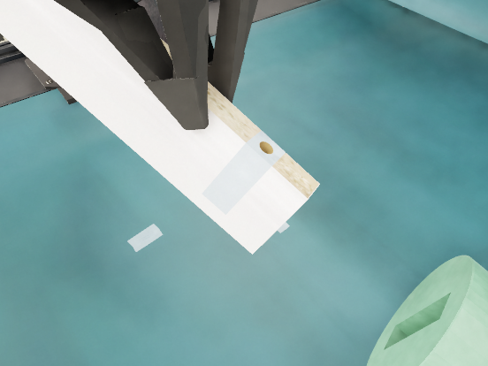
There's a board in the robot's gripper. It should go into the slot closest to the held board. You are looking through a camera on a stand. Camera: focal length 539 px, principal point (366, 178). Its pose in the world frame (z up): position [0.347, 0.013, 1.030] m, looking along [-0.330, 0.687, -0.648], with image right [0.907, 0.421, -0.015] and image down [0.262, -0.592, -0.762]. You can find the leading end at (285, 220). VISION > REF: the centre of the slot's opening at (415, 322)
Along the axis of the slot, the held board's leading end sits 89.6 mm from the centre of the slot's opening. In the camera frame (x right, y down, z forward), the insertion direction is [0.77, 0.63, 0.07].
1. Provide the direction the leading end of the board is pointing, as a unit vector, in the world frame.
[0.80, -0.02, -0.60]
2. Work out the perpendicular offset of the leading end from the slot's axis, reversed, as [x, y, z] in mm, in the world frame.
[0.9, -0.5, 1.4]
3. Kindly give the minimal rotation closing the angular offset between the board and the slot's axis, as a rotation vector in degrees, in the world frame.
[0, -4, 1]
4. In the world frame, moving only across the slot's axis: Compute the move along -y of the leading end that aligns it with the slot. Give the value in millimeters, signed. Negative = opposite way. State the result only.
+0.5
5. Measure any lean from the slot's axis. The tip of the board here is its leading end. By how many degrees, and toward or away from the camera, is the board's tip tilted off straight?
3 degrees, away from the camera.
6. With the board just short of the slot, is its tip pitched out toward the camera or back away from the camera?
Back away from the camera
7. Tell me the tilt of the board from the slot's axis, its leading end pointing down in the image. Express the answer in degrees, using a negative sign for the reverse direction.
+3
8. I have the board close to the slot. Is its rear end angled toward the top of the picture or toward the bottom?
Top
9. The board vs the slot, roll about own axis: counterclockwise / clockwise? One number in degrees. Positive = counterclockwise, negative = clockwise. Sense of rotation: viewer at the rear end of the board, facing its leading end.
+14
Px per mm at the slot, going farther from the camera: 0.6
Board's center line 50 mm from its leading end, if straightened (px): (211, 160)
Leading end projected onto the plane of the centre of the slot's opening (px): (414, 322)
